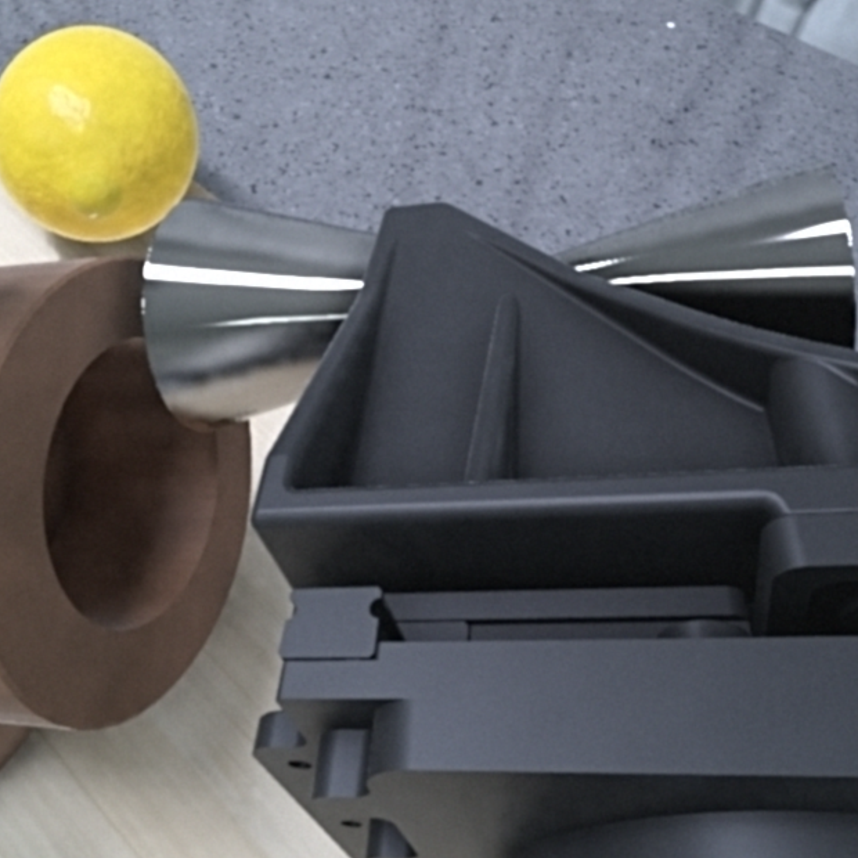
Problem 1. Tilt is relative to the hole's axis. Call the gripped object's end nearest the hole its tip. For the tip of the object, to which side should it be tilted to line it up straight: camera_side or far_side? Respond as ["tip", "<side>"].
["tip", "far_side"]
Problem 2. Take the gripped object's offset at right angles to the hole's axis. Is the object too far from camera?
Yes
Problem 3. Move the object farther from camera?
No
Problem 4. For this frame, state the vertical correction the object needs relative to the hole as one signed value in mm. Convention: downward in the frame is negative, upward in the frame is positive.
-30.2 mm
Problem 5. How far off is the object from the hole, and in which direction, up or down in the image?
30.2 mm up
